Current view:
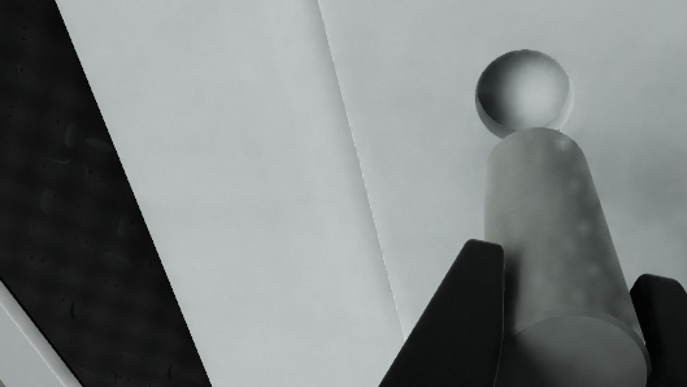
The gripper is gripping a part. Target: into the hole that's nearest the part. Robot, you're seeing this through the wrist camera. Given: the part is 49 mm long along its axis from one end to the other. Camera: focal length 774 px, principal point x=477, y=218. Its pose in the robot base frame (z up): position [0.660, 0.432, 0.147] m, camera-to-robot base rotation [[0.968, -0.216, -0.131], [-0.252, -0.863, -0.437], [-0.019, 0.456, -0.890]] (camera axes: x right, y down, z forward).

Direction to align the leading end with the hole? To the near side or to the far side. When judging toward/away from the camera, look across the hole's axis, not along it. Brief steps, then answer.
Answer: Leading end at x=535, y=175, hole at x=524, y=98
Gap along the axis ≈ 23.4 mm
Pushed straight in, it lands at x=529, y=122
Its miss has a component of 25.0 px to the far side
Scale that way ≈ 5.31 px/mm
Offset = 25.0 / 5.31 = 4.7 mm
Answer: Near side
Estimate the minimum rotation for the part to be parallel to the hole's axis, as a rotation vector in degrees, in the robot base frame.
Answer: [0, -1, 0]
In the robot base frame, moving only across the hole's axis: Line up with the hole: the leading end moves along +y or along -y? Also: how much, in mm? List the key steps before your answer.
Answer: Move right ≈ -0.5 mm, along [0.99, -0.12, 0.00]
Move to the far side ≈ -4.7 mm, along [-0.12, -0.99, 0.00]
y: -0.5 × -0.12 + -4.7 × -0.99 = 4.7 mm
Answer: 4.7 mm +y
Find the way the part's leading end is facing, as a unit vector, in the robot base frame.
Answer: [-0.02, 0.00, -1.00]
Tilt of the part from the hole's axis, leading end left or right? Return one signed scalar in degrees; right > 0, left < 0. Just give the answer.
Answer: -1
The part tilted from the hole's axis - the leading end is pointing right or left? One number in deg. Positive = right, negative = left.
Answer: -1
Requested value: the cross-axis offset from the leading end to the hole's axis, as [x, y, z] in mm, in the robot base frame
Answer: [0.1, 4.7, 0.0]
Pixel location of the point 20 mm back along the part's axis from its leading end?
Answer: x=545, y=237
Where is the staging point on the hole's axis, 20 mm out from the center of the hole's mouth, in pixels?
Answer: x=528, y=139
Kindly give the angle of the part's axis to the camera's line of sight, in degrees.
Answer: 24
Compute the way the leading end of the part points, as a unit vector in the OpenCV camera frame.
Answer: [0.00, -0.45, 0.89]
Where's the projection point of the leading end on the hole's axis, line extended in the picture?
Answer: x=529, y=147
